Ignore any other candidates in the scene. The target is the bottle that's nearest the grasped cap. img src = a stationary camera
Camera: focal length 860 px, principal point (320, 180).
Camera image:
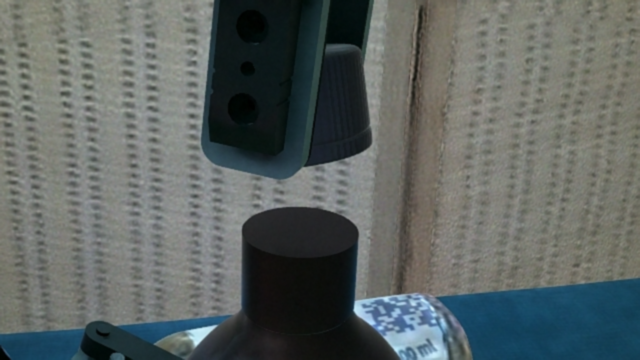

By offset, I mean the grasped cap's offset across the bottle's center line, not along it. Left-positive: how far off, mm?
1 mm
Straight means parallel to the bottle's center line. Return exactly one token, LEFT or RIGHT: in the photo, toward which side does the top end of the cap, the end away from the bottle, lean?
LEFT
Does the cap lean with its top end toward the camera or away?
away
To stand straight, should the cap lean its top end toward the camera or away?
toward
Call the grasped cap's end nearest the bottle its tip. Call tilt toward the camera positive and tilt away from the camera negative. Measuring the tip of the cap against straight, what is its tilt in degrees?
+8°
